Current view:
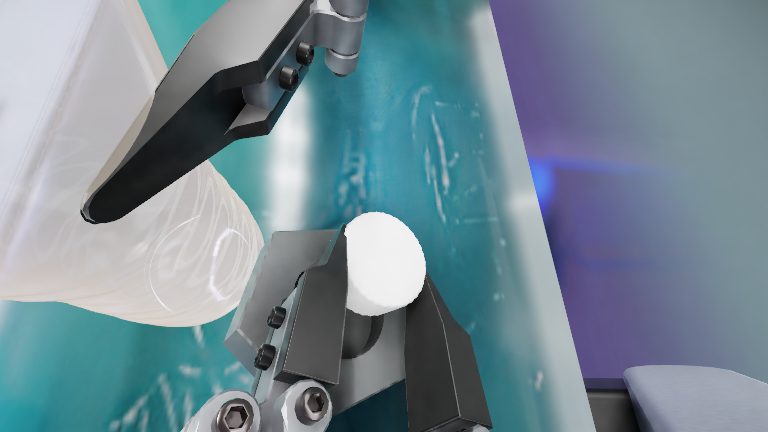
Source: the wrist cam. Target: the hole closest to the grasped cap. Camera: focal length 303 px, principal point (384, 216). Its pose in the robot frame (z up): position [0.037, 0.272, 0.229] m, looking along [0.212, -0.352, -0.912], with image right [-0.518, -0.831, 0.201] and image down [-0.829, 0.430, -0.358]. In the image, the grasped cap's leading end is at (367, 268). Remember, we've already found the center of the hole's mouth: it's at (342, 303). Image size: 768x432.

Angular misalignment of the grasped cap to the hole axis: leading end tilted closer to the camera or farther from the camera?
Farther
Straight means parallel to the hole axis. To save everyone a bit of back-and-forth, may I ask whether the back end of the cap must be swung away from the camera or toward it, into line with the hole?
Away
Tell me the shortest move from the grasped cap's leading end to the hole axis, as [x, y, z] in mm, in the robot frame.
[-6.7, 10.9, 6.1]
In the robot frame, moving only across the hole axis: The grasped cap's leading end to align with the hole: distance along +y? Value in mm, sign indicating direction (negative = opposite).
11
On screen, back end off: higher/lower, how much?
Lower, 4°
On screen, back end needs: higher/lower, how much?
Higher, 4°
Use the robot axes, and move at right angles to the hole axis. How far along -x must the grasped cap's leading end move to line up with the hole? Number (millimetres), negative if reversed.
7
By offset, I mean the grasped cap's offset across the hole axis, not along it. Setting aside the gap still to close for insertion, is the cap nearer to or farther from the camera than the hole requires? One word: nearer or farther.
farther
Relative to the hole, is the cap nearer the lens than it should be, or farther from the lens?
Farther
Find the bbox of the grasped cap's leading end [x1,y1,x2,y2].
[324, 226, 404, 316]
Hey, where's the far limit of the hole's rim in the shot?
(372, 280)
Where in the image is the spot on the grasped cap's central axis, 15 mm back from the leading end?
(388, 256)
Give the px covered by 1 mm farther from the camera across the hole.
2.2
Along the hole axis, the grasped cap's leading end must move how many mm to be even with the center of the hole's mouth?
8 mm
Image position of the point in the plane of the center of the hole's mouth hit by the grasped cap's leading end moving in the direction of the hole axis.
(356, 276)
